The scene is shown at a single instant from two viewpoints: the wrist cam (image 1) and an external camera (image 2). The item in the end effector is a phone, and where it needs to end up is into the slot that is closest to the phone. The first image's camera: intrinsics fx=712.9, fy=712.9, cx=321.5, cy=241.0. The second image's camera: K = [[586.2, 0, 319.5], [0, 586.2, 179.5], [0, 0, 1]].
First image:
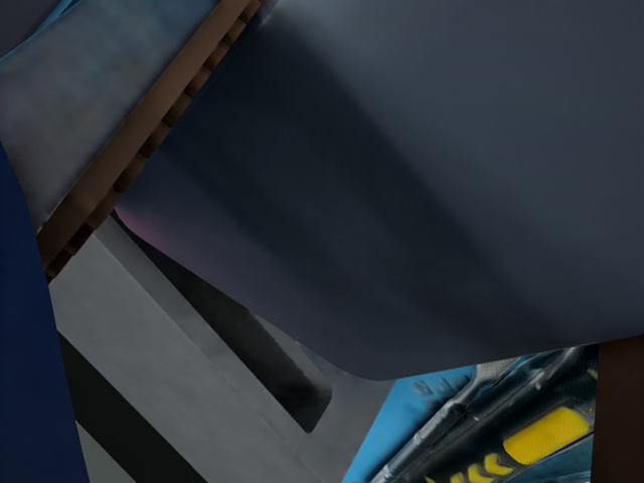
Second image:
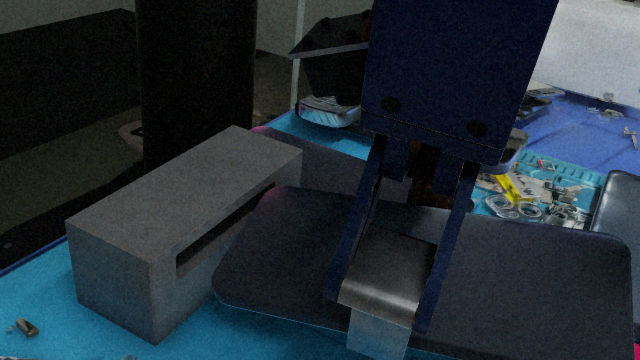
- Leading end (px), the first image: (250, 288)
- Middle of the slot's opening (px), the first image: (223, 299)
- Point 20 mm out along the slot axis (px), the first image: (275, 281)
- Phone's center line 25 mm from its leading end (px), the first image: (300, 262)
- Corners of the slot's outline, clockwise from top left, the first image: (87, 189), (131, 152), (336, 391), (309, 436)
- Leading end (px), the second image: (241, 237)
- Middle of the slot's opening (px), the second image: (230, 226)
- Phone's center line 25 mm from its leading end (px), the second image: (289, 246)
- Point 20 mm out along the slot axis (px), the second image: (265, 241)
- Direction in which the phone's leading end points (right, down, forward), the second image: [-0.93, -0.13, 0.34]
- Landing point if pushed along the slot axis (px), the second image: (229, 232)
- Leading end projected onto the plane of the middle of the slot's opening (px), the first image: (233, 294)
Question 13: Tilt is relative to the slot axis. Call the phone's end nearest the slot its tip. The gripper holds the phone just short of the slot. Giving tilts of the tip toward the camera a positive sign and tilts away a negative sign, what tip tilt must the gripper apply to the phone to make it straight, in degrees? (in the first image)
+11°
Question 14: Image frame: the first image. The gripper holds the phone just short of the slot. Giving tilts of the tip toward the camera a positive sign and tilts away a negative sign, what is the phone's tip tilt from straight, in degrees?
-11°
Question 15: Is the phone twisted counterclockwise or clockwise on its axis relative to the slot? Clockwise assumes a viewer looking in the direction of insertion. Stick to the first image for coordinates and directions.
Counterclockwise
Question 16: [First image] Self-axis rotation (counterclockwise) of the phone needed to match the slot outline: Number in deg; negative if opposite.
-12
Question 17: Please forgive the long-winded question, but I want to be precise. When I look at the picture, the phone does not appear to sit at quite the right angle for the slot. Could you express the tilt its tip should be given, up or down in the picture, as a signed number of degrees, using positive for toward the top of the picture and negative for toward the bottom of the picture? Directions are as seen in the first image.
+4°
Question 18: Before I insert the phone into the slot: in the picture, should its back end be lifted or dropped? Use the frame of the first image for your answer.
Dropped
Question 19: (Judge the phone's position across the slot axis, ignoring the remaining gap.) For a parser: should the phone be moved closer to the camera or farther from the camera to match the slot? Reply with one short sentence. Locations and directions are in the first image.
It should be moved closer to the camera.
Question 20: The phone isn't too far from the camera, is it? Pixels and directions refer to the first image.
Yes, it is.
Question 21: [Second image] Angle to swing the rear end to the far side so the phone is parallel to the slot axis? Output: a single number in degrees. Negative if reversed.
0
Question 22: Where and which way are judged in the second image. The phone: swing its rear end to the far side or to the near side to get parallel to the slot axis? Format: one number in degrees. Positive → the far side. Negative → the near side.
0
